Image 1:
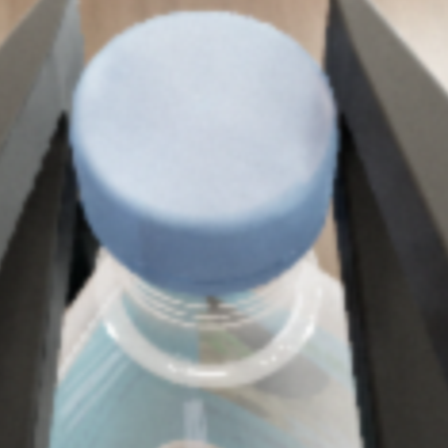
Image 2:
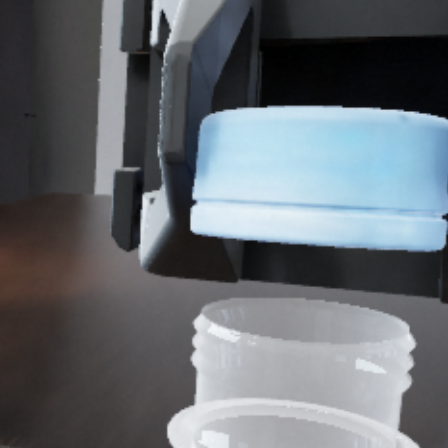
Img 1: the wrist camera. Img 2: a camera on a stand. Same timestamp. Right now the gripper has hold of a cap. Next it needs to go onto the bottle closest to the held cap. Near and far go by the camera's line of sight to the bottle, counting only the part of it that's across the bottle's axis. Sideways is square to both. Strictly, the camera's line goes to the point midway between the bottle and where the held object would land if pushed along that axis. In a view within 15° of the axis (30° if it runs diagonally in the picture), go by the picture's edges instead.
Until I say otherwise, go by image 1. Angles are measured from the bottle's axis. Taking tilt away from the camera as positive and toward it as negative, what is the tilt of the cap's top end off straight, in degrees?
-5.2°

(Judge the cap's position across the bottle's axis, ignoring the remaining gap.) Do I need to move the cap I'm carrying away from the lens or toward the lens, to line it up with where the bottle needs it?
I need to move it away from the lens.

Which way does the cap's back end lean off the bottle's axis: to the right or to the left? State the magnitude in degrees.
Left, 0.2°
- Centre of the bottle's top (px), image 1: [205, 211]
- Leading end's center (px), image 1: [203, 179]
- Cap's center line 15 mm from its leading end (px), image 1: [201, 110]
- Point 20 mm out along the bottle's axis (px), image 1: [203, 115]
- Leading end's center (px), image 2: [310, 240]
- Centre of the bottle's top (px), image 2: [301, 322]
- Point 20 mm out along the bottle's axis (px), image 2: [314, 167]
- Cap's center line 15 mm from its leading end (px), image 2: [322, 124]
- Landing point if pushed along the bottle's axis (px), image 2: [303, 318]
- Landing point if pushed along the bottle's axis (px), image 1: [204, 226]
